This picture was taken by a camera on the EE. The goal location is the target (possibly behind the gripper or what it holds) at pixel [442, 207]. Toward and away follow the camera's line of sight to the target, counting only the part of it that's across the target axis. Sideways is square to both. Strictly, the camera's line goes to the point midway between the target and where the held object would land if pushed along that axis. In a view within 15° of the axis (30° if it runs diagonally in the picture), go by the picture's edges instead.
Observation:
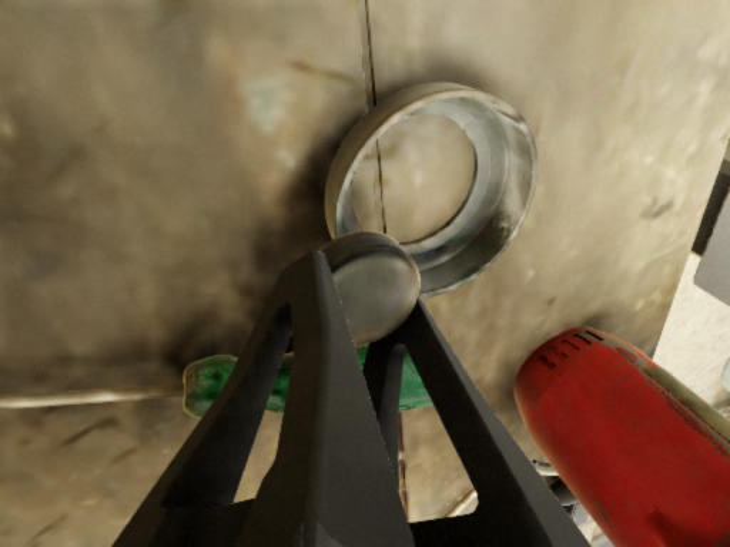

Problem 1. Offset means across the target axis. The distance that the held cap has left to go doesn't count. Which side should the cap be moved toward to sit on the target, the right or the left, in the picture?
right
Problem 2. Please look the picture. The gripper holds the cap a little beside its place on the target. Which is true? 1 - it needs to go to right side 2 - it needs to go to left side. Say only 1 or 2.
1
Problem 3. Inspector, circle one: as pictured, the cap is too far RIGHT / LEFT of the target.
Left
